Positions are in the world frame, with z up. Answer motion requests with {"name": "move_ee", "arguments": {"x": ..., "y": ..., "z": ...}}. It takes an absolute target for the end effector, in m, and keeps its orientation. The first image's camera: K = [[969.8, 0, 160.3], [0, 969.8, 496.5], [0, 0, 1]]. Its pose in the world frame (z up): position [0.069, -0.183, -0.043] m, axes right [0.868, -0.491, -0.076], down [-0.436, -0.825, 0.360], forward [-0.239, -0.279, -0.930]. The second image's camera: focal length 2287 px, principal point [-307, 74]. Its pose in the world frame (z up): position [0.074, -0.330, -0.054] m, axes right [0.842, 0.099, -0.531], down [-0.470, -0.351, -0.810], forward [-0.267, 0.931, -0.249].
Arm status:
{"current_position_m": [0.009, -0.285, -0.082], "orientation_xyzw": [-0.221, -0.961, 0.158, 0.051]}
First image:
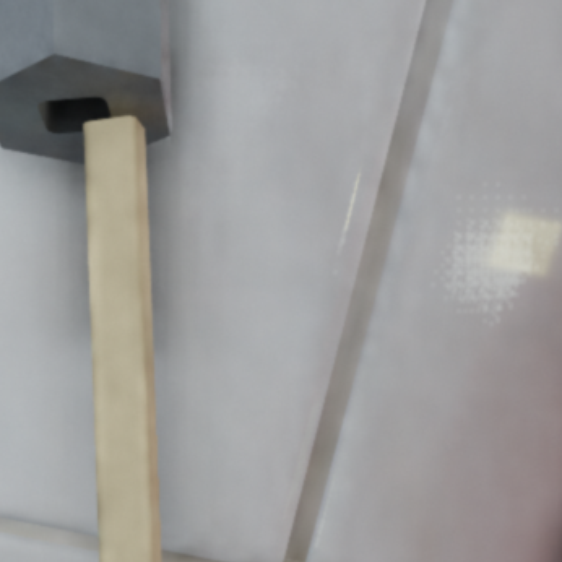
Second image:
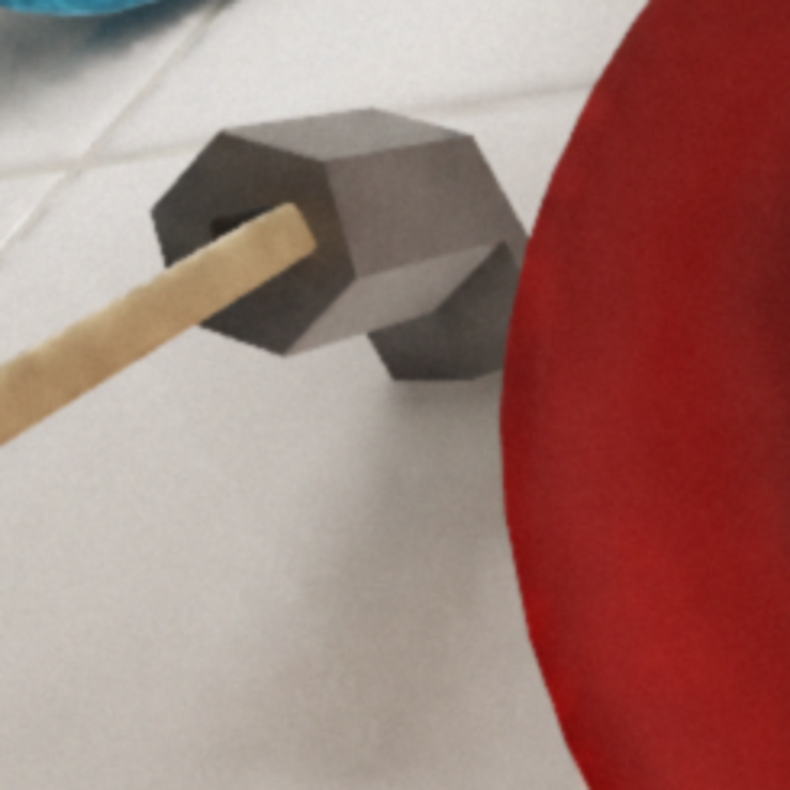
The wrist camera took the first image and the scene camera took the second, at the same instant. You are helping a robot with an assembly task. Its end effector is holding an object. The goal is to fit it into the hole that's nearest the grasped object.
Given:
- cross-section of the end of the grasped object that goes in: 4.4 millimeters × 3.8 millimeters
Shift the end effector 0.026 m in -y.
{"name": "move_ee", "arguments": {"x": 0.009, "y": -0.311, "z": -0.082}}
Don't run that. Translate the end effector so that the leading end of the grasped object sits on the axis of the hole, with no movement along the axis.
{"name": "move_ee", "arguments": {"x": 0.006, "y": -0.284, "z": -0.082}}
